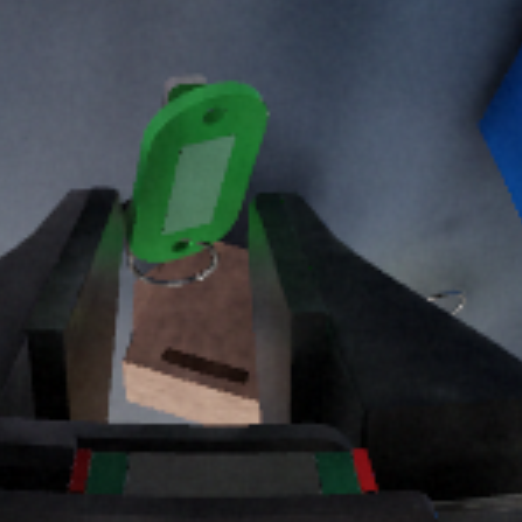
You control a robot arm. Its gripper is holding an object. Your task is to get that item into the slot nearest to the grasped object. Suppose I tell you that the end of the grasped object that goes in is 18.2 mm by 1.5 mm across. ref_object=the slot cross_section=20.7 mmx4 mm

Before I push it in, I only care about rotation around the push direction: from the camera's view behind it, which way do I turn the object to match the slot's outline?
Clockwise
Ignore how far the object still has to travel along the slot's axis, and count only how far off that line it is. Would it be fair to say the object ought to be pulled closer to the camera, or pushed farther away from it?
pulled
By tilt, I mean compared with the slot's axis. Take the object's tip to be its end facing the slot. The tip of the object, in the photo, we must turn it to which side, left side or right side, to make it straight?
right
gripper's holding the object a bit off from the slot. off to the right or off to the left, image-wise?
to the left
